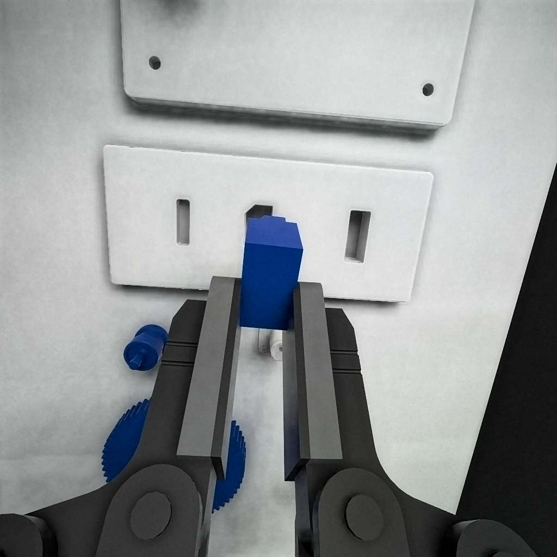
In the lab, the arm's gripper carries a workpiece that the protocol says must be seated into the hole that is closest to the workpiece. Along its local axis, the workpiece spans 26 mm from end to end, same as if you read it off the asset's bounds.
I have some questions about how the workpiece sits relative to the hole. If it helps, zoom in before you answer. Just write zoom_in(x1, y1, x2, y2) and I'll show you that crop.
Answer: zoom_in(200, 180, 340, 320)
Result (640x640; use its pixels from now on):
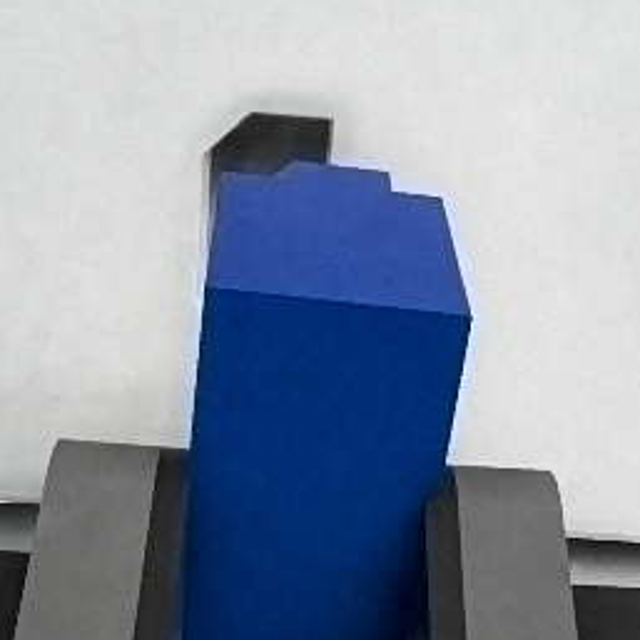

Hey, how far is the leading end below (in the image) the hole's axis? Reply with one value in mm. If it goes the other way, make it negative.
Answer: 0

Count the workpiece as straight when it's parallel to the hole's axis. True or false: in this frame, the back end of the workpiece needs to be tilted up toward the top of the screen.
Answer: True

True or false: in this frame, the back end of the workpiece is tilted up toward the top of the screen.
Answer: False
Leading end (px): (308, 290)
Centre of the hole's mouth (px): (262, 233)
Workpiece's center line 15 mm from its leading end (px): (310, 398)

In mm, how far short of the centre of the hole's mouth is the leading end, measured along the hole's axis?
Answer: Unclear when looking along the axis: about 16 to 29 mm. A look from the side would help.
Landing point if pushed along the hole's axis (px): (308, 233)
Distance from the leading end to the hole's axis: 4 mm
